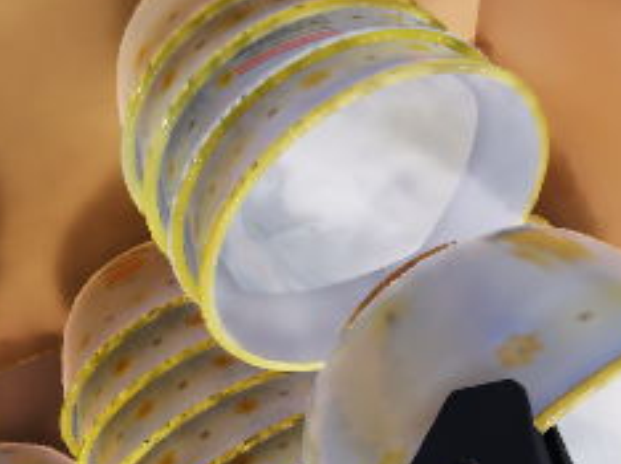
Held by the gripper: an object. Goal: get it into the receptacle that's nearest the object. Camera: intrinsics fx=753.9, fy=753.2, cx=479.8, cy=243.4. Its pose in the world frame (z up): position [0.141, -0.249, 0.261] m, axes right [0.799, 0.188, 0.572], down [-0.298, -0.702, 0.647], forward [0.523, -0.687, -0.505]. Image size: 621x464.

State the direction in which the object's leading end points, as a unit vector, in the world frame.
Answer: [0.02, -0.06, -1.00]
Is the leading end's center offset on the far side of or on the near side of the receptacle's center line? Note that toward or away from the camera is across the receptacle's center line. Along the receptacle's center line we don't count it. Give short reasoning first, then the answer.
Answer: Leading end at [429, 322], receptacle at [395, 235]
Gap along the axis ≈ 34.1 mm
Pushed straight in, it lands at [368, 243]
Its miss has a component of 9.8 px to the near side
Scale that way ≈ 1.91 px/mm
Offset = 9.8 / 1.91 = 5.1 mm
Final answer: Near side
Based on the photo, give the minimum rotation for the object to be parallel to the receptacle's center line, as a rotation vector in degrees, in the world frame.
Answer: [3, 1, 0]
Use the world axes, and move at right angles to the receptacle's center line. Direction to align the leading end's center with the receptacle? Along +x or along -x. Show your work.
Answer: Move right ≈ 7.8 mm, along [0.86, 0.51, 0.00]
Move to the far side ≈ 5.1 mm, along [0.51, -0.86, 0.00]
x: 7.8 × 0.86 + 5.1 × 0.51 = 9.3 mm
Final answer: +x
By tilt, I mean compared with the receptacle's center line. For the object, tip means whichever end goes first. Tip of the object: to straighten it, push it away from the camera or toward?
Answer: Toward
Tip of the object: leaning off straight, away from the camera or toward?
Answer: Away
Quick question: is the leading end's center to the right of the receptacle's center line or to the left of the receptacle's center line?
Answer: Left
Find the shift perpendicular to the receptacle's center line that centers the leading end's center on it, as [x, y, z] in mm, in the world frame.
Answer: [9.4, -0.4, 0.0]
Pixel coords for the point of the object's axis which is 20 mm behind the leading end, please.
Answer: [470, 373]
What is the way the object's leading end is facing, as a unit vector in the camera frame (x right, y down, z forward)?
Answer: [-0.57, -0.61, 0.55]
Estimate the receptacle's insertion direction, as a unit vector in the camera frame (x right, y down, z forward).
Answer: [-0.57, -0.65, 0.50]
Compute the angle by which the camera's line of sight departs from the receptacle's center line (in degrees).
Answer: 55°
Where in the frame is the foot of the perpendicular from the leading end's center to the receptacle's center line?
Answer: [457, 312]
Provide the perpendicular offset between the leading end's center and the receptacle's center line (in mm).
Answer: 9.4 mm
